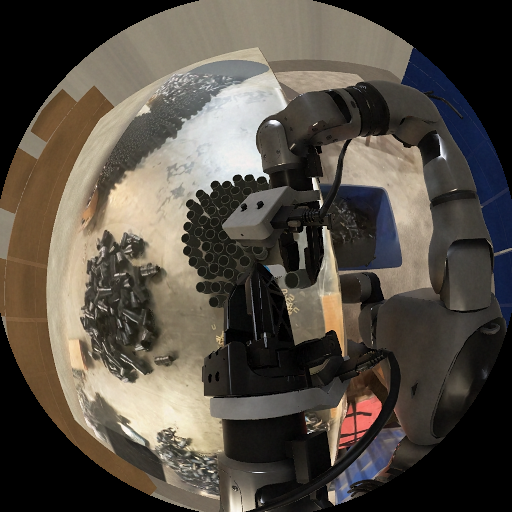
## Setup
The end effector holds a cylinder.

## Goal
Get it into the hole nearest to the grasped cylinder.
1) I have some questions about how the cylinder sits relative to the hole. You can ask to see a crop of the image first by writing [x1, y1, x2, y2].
[240, 230, 340, 330]
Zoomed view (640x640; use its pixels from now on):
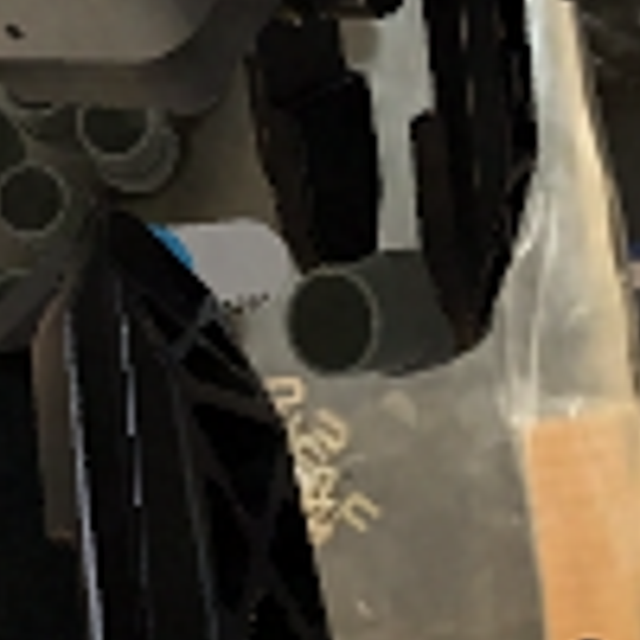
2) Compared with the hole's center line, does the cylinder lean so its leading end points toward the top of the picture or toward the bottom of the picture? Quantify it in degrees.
Up, 2°
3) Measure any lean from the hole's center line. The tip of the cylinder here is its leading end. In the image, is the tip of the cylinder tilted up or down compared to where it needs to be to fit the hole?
up
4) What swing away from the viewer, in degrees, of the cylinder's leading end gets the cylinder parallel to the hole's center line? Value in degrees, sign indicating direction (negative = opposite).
-2
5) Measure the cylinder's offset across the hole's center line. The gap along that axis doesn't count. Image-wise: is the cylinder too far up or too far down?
Too far up
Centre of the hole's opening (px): (329, 322)
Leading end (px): (265, 260)
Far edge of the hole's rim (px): (288, 327)
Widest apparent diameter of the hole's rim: 100 px
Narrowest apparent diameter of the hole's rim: 84 px
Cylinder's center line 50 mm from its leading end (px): (64, 291)
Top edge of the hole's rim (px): (323, 272)
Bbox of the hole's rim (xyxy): [287, 273, 372, 372]
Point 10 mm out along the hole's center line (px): (299, 327)
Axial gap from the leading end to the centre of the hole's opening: 0.0187 m
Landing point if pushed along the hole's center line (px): (323, 255)
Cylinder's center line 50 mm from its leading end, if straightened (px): (55, 277)
